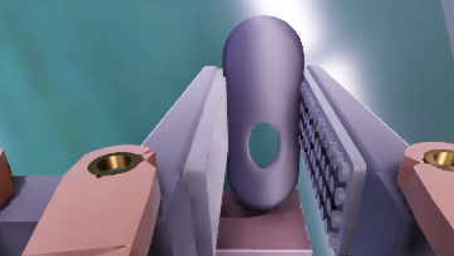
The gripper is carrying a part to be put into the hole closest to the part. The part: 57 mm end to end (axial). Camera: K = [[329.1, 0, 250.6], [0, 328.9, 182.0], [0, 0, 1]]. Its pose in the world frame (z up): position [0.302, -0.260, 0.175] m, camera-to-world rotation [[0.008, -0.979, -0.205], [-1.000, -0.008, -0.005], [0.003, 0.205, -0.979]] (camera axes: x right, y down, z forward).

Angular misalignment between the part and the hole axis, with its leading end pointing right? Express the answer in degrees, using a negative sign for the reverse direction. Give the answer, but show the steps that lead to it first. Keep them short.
Leading end at x=262, y=206
50 mm back along its center line: x=263, y=43
If it were straight, that would be at x=268, y=44
The difference has a component of 3.8 px left
At about 3.73 px/mm, that's 3.8 / 3.73 = 1.0 mm
Its tail end leans asin(1.0 / 50) = 1° that way, so its leading end points right
Answer: 1

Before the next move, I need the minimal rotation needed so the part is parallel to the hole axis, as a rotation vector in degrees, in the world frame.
[0, -11, -1]

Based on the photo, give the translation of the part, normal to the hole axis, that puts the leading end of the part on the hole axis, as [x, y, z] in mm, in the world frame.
[1.6, 8.9, -4.9]

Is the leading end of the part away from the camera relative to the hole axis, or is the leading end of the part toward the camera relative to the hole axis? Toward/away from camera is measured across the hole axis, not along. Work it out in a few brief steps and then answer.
Leading end at x=262, y=206, hole at x=236, y=211
Gap along the axis ≈ 5.5 mm
Pushed straight in, it lands at x=262, y=220
Its miss has a component of 8.7 px toward the camera
Scale that way ≈ 1.7 px/mm
Offset = 8.7 / 1.7 = 5.1 mm
Answer: Toward

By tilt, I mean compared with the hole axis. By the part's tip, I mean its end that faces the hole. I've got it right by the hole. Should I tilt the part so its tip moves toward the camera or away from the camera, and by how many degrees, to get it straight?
Tip away from the camera, 11°

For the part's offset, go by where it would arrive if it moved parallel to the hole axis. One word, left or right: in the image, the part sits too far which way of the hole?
right

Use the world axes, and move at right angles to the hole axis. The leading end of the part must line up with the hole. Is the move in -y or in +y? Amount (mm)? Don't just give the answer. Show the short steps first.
Move right ≈ -8.9 mm, along [0.00, -1.00, 0.00]
Move away from the camera ≈ 5.1 mm, along [0.32, 0.00, -0.95]
y: -8.9 × -1.0 + 5.1 × 0.0 = 8.9 mm
Answer: +y, 8.9 mm

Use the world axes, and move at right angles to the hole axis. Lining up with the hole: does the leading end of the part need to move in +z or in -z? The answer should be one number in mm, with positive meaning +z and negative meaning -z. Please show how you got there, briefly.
Move right ≈ -8.9 mm, along [0.00, -1.00, 0.00]
Move away from the camera ≈ 5.1 mm, along [0.32, 0.00, -0.95]
z: -8.9 × 0.0 + 5.1 × -0.95 = -4.8 mm
Answer: -4.8
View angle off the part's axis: 66°
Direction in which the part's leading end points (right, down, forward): [0.01, 0.94, 0.34]
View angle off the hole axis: 55°
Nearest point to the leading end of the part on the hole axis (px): x=236, y=198
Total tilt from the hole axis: 11°
